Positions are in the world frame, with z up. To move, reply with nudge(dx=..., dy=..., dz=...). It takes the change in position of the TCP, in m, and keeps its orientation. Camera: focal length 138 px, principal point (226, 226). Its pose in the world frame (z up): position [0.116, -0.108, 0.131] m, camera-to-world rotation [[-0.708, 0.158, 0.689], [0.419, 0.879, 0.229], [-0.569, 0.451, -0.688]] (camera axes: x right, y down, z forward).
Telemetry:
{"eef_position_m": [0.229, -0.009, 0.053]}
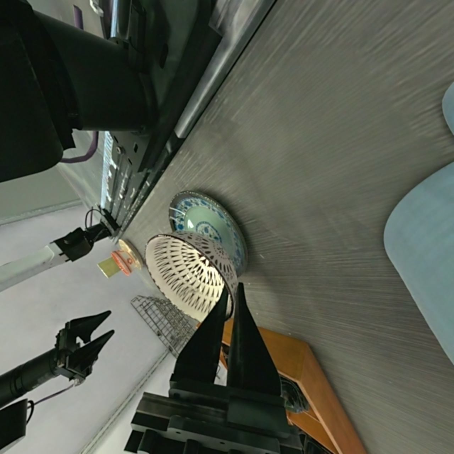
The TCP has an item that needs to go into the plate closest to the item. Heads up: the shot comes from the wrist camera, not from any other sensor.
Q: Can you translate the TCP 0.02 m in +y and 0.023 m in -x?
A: nudge(dx=-0.023, dy=0.020, dz=0.000)
